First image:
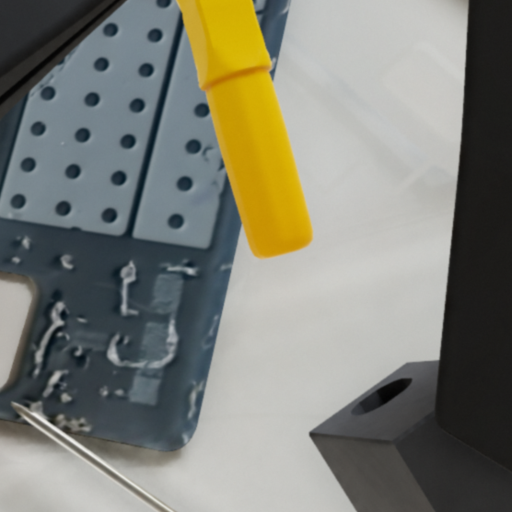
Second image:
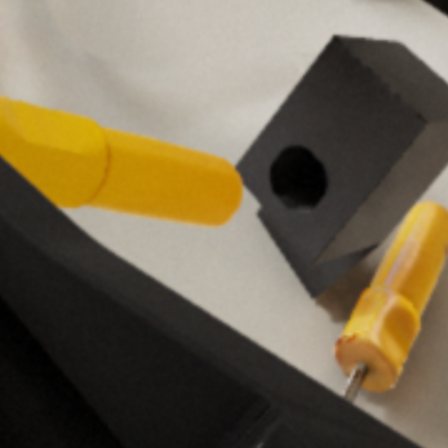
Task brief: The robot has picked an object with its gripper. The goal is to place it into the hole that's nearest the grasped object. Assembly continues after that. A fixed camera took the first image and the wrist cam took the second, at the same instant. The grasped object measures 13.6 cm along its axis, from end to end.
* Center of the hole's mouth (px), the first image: (381, 396)
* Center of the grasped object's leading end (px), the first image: (285, 254)
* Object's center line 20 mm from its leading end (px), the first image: (253, 141)
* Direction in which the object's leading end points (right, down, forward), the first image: [0.28, 0.96, 0.07]
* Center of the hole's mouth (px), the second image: (297, 178)
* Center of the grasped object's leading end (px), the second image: (224, 193)
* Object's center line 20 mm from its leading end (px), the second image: (135, 175)
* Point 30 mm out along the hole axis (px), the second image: (212, 192)
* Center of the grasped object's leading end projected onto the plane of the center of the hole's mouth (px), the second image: (310, 179)
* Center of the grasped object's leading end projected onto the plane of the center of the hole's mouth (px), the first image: (376, 402)
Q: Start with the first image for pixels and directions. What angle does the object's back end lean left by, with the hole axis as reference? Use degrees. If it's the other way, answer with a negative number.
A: -16
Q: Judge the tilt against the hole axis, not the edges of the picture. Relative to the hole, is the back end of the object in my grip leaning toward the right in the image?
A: Yes
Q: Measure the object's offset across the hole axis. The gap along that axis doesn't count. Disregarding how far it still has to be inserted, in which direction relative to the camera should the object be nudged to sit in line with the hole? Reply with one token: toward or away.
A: away
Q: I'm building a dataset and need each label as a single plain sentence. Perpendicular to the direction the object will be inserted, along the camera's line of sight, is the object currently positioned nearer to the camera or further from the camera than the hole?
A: It is positioned nearer to the camera.
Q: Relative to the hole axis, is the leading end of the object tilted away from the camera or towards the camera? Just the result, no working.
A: Towards
